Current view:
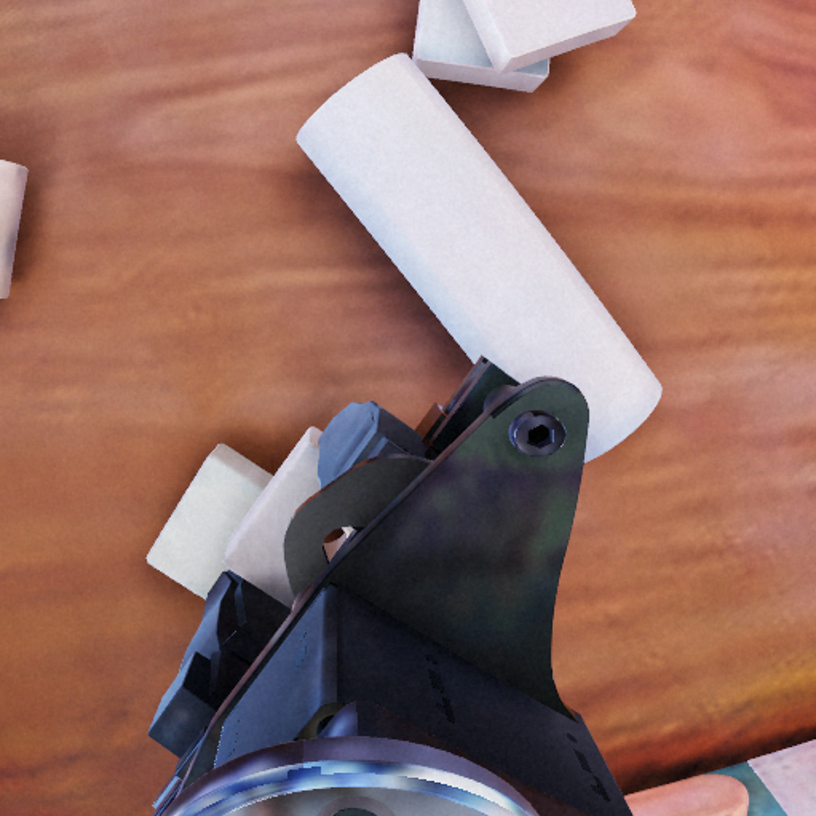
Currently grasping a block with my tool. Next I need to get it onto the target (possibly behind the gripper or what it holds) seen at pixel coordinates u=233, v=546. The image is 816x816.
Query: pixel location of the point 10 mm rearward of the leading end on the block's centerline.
x=325, y=537
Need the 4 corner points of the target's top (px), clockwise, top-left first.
x=209, y=452, x=328, y=529, x=257, y=633, x=142, y=561
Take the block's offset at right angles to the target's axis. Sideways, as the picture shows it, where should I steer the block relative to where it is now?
Further left
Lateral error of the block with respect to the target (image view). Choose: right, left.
Right
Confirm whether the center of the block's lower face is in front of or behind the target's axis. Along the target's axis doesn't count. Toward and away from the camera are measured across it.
in front
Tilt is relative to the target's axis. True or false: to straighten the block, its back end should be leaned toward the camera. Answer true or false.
true
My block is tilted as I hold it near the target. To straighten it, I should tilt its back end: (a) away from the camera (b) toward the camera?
b
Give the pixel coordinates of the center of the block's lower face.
x=326, y=521
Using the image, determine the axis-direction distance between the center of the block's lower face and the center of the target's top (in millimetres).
2.2
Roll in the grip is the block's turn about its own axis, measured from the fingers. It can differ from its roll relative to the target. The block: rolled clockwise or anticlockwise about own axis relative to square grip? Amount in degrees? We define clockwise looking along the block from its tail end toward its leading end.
1° clockwise
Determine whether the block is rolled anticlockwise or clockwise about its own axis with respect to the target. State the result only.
clockwise
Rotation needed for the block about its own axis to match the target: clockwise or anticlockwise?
anticlockwise
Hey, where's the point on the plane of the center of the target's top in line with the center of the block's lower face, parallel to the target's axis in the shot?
x=326, y=518
